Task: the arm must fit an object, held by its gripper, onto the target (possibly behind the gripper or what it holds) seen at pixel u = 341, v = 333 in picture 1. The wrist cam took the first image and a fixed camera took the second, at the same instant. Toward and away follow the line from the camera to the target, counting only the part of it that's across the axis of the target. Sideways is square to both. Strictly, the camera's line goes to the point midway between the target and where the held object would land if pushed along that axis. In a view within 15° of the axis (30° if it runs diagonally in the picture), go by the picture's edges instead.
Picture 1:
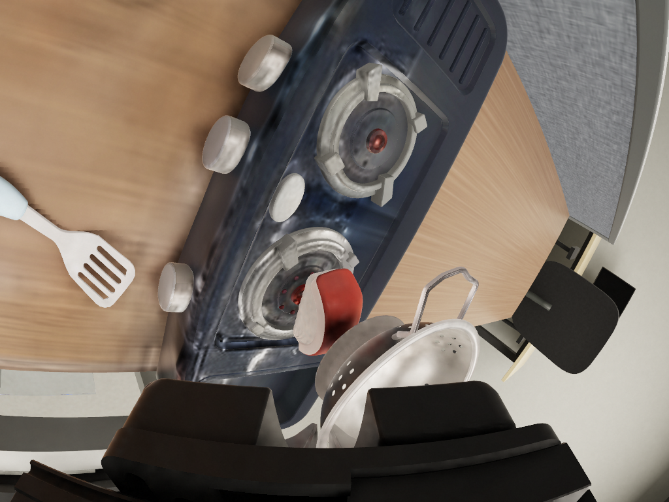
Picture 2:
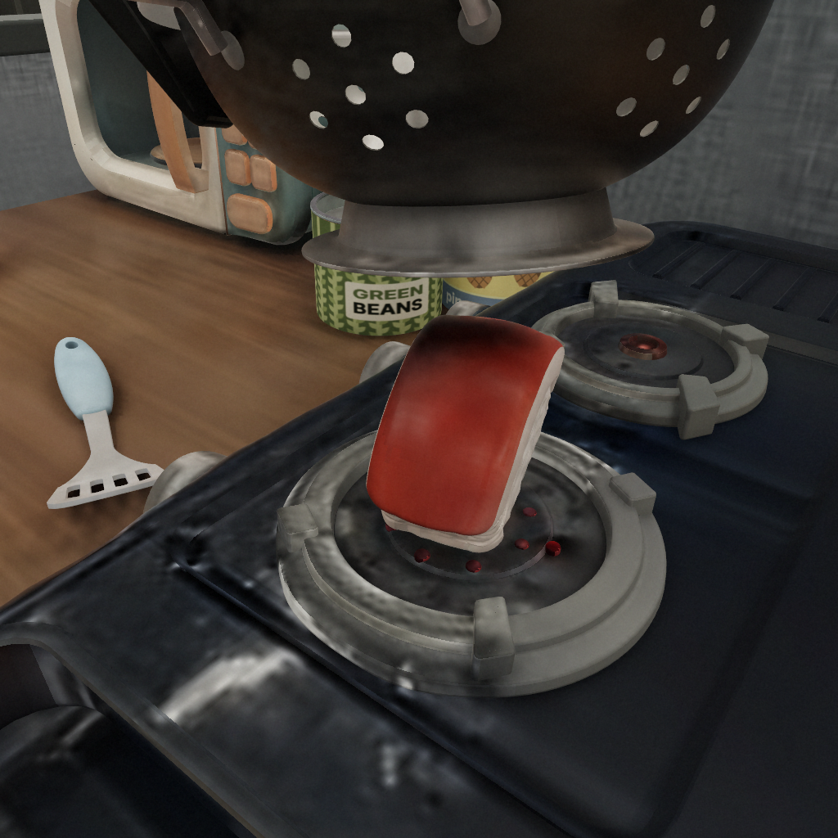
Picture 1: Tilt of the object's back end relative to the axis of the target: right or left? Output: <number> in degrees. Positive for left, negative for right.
0
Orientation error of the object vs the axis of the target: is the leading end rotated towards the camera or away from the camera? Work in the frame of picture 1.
away
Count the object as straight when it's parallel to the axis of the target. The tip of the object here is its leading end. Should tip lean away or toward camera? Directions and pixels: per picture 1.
toward
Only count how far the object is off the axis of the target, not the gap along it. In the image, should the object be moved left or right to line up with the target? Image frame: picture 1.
Right
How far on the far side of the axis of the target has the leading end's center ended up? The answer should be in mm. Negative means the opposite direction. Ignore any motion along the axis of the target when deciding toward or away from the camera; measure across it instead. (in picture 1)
4
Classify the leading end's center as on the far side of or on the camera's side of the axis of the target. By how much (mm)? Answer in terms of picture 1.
far side, 4 mm
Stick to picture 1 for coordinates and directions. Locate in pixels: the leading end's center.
(363, 362)
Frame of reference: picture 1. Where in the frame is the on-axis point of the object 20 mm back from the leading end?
(386, 385)
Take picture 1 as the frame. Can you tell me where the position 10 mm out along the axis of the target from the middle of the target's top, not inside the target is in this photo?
(352, 345)
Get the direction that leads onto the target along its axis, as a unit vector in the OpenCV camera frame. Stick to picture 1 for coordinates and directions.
[-0.59, -0.49, 0.64]
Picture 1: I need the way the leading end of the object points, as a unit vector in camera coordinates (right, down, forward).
[-0.51, -0.37, 0.78]
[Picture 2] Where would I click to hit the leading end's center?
(474, 242)
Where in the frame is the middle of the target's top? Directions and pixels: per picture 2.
(468, 338)
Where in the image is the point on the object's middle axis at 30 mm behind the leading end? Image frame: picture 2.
(469, 52)
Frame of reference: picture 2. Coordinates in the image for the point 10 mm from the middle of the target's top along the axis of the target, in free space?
(472, 290)
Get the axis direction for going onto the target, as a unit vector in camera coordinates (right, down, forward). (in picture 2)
[-0.02, 0.84, 0.55]
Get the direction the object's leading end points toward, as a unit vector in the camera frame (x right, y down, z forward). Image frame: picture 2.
[0.06, 0.92, 0.38]
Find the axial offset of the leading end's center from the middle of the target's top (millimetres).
21 mm
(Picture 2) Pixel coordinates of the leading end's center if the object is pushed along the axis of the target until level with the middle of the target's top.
(467, 347)
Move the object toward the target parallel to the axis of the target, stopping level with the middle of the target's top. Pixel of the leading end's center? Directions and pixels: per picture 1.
(340, 338)
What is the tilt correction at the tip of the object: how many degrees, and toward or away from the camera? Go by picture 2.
10° away from the camera
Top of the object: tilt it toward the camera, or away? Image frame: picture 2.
Toward
